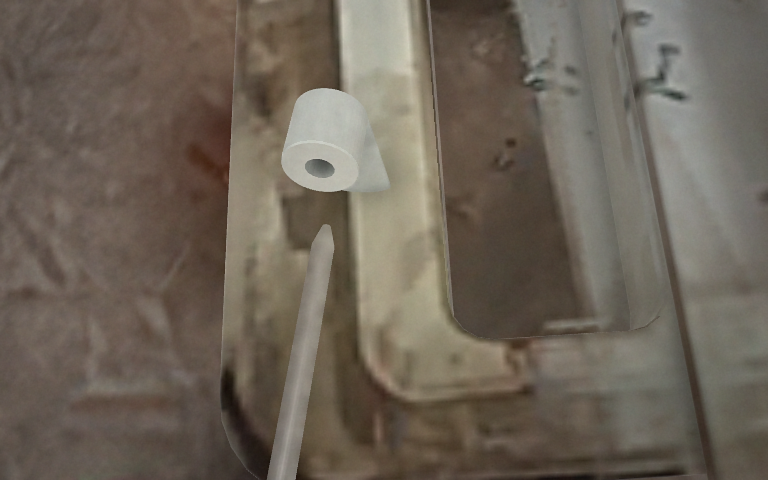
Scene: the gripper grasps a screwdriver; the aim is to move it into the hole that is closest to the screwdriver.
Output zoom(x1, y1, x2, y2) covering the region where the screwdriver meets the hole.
zoom(240, 130, 480, 370)
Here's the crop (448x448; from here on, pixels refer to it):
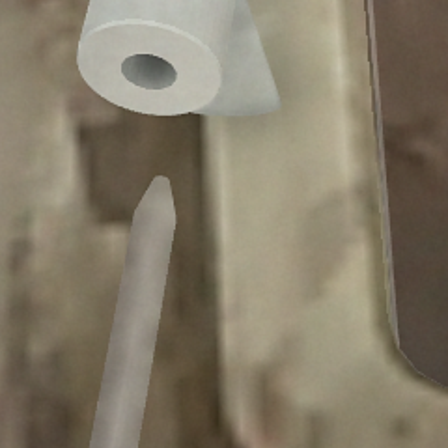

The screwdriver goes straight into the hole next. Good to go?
Not yet. Shift the screwdriver 4 mm left and 8 mm closer to the camera. Then guide it straight in.
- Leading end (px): (162, 176)
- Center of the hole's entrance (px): (148, 72)
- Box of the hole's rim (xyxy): [121, 54, 176, 89]
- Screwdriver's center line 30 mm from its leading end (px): (122, 395)
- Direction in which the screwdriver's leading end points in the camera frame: [0.10, -0.85, 0.52]
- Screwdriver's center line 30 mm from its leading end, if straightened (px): (120, 394)
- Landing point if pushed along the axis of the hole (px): (174, 113)
